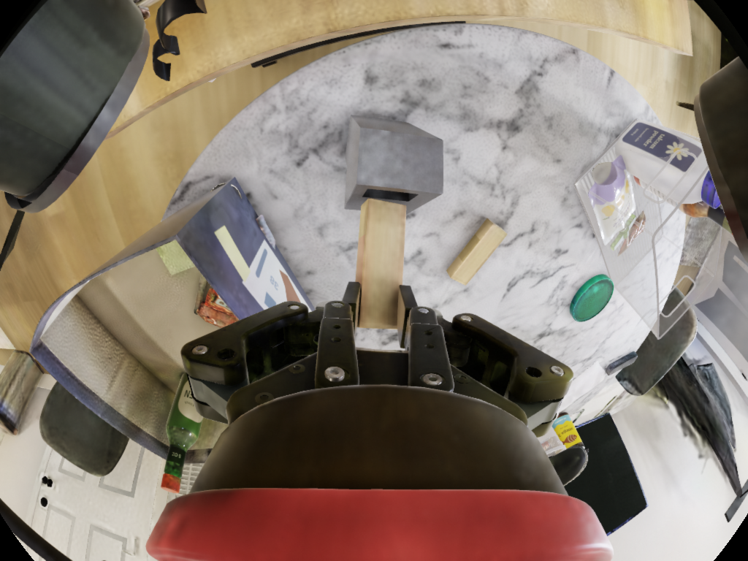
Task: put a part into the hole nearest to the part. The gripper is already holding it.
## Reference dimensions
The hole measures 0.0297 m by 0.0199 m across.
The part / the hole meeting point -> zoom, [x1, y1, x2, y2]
[340, 150, 530, 340]
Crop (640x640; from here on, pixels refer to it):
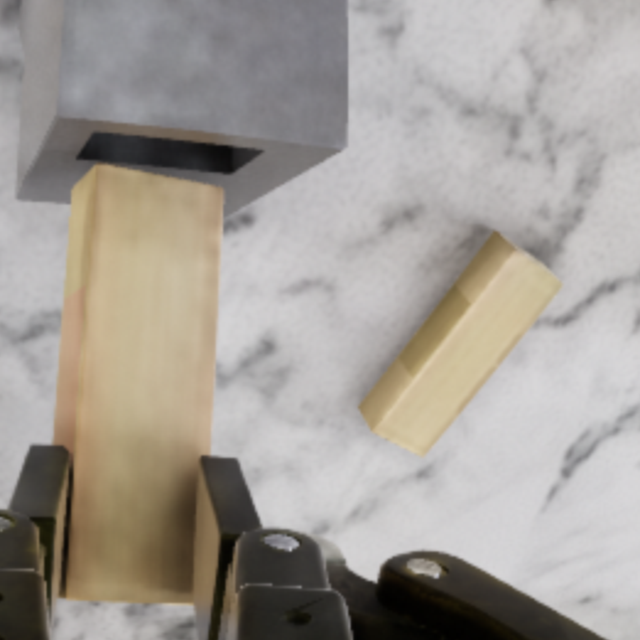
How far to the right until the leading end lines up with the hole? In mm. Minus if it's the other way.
3.3
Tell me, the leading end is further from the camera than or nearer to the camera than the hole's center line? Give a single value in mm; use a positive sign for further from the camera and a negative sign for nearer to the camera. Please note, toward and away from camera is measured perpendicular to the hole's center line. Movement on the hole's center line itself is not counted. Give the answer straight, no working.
7.5
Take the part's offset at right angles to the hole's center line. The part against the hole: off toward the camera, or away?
away
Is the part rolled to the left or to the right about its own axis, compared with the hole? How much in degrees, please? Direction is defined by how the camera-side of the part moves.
8° right
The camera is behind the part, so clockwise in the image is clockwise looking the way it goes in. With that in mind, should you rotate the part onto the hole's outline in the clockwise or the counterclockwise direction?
Rotate it in the counterclockwise direction.
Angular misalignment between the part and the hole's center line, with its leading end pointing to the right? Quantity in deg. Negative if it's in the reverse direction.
1
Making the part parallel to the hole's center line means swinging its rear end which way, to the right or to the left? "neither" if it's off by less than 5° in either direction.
neither
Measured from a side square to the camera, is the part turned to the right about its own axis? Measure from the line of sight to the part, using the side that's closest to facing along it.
Yes
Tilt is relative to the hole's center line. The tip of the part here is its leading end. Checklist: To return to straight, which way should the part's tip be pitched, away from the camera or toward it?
The tip should be pitched 7° toward the camera.
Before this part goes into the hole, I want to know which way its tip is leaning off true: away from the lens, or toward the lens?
Away from the lens
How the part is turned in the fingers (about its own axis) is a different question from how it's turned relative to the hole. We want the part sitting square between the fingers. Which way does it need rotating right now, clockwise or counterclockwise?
It needs rotating counterclockwise, by 18°.
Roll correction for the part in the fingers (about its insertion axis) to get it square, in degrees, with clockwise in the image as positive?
-18°
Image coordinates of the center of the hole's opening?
(167,153)
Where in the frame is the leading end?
(147,186)
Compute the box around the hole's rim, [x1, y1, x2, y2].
[75, 131, 266, 174]
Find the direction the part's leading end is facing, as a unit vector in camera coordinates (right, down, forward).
[0.07, -0.99, 0.10]
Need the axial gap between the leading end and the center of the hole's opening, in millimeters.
4.4
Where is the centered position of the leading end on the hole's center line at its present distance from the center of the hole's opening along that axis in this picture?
(166,177)
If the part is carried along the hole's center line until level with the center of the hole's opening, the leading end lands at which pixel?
(148,163)
